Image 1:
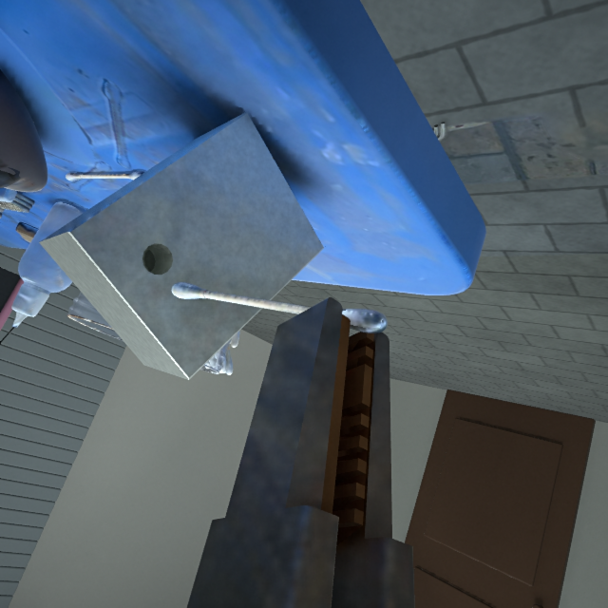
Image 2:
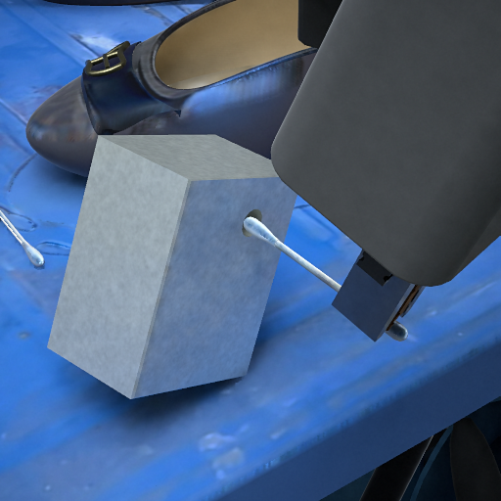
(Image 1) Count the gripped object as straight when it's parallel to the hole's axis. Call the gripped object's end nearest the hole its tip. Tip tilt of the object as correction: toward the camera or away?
As correction, the tip should be tilted 9.1° away from the camera.

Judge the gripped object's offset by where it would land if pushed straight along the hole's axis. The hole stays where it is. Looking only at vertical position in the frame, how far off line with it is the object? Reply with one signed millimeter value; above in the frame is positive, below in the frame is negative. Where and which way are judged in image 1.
-8.8 mm

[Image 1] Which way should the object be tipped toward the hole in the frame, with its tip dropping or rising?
dropping

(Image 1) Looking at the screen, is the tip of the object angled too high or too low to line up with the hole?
Too high

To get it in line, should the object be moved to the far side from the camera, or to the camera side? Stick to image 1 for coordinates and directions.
To the camera side, 2.7 mm.

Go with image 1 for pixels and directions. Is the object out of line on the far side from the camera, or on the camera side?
On the far side from the camera, 2.7 mm.

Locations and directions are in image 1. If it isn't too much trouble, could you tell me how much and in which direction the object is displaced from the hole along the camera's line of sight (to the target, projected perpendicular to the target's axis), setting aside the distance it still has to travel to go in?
2.7 mm away from the camera
